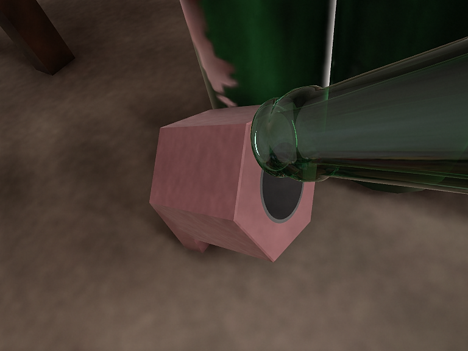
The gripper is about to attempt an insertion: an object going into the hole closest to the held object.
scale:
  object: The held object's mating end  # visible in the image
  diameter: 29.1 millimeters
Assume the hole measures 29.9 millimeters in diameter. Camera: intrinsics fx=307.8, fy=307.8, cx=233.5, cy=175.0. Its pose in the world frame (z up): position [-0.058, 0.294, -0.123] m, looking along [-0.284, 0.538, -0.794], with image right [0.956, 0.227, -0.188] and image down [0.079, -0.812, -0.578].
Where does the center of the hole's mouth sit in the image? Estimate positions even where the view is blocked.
[284, 181]

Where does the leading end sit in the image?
[274, 138]

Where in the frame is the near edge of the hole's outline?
[262, 182]

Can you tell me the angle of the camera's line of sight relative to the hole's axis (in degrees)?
59 deg

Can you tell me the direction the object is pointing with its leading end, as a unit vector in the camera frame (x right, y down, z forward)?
[-0.67, -0.01, 0.74]

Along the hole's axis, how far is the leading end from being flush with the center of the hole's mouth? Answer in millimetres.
3.6 mm

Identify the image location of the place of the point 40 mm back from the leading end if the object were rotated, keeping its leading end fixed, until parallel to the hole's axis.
[405, 137]

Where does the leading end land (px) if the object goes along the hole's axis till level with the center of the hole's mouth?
[266, 138]

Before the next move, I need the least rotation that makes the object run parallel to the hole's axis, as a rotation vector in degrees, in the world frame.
[1, 8, 2]

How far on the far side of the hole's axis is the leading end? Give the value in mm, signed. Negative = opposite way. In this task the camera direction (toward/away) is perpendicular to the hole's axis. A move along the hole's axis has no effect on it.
-14.0

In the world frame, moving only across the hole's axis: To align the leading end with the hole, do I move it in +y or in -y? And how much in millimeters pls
-y, 4.1 mm

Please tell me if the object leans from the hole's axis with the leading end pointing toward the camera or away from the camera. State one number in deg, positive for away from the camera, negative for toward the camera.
8

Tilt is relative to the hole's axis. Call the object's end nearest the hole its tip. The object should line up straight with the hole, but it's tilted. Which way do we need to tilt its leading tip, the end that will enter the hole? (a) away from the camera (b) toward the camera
b

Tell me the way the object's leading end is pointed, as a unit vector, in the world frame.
[-0.85, 0.25, -0.46]

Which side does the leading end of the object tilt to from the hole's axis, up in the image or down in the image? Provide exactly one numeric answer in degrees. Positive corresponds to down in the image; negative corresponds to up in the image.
4

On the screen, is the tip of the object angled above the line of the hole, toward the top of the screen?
No

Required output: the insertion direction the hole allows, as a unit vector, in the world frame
[-0.92, 0.23, -0.33]
